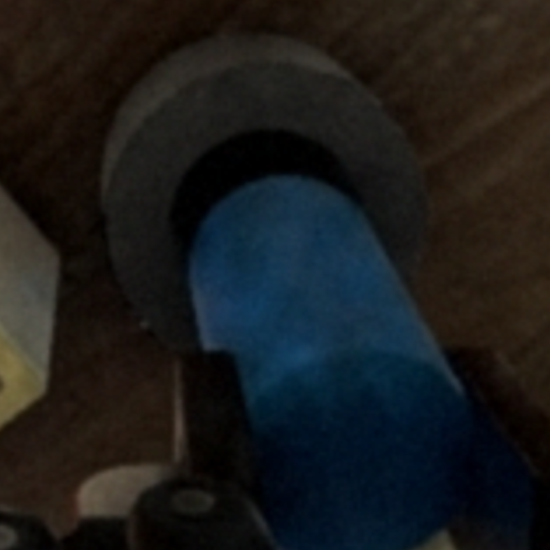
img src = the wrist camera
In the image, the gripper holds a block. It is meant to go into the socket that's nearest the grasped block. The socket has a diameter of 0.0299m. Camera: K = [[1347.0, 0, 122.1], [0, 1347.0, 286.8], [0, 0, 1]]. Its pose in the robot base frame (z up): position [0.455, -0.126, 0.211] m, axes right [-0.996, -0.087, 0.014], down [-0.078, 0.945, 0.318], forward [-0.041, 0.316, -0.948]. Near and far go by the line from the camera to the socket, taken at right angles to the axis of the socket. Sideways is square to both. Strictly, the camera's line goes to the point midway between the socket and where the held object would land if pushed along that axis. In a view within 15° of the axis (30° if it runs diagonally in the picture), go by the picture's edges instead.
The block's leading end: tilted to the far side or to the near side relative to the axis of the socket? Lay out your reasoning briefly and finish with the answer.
If it were straight, the block would be seen about 19° from end-on
It's seen about 24° from end-on
Its back end leans 24 - 19 = 5° to the far side, so its leading end points to the near side
Answer: near side
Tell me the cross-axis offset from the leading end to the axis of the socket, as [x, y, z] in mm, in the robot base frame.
[3.0, -5.4, 0.0]
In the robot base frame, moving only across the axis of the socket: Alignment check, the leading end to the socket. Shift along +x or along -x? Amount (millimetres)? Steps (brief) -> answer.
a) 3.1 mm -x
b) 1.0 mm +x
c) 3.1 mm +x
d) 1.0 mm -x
Move right ≈ -0.1 mm, along [-0.88, -0.48, 0.00]
Move to the far side ≈ -6.2 mm, along [-0.48, 0.88, 0.00]
x: -0.1 × -0.88 + -6.2 × -0.48 = 3.1 mm
Answer: c
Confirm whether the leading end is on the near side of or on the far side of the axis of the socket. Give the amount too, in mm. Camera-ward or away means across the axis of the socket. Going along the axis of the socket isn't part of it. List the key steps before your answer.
Leading end at [281, 263], socket at [265, 225]
Gap along the axis ≈ 1.6 mm
Pushed straight in, it lands at [280, 260]
Its miss has a component of 37.7 px to the far side
Scale that way ≈ 6.13 px/mm
Offset = 37.7 / 6.13 = 6.2 mm
Answer: far side, 6.2 mm
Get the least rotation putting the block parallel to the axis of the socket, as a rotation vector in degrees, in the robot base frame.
[5, 1, 0]
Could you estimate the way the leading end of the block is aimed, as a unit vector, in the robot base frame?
[0.02, -0.09, -1.00]
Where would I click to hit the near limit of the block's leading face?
[247, 182]
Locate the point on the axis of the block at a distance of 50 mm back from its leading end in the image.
[339, 422]
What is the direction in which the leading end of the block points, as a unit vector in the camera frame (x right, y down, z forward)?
[-0.03, -0.40, 0.92]
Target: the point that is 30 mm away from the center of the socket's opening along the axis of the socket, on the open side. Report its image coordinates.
[291, 287]
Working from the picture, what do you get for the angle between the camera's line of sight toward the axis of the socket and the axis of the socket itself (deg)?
17°
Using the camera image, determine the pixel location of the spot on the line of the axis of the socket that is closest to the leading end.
[266, 228]
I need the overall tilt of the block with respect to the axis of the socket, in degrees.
5°
